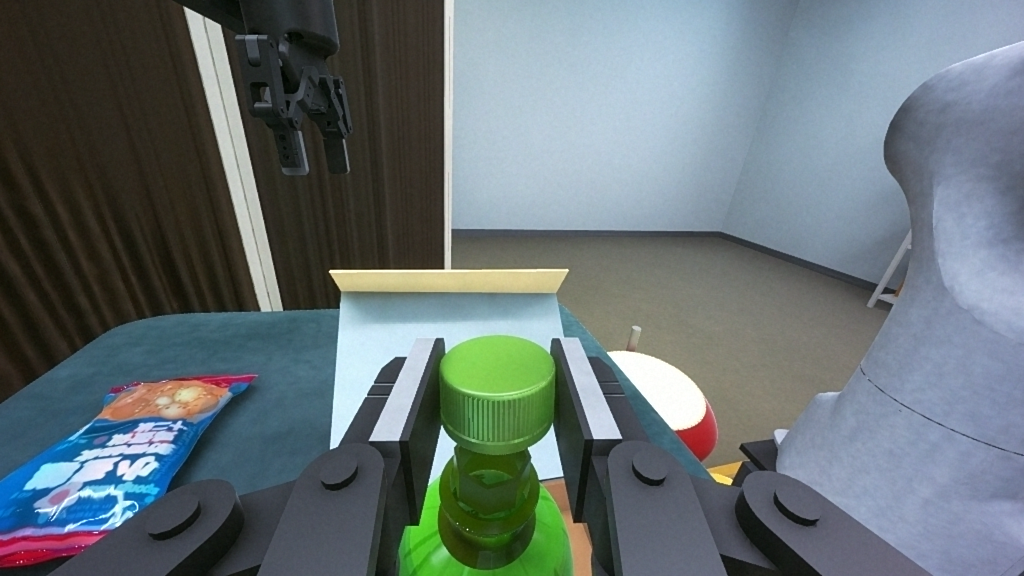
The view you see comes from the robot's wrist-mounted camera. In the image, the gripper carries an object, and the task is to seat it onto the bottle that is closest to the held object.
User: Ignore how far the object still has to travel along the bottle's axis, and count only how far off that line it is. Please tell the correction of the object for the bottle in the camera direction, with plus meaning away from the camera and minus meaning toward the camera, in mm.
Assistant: +7 mm

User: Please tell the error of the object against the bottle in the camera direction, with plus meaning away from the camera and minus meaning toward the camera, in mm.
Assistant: -7 mm

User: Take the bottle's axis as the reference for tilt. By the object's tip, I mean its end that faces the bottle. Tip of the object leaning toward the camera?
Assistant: Yes

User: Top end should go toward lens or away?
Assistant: toward

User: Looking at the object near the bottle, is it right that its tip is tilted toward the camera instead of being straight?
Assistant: Yes

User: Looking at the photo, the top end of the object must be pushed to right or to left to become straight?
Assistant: right
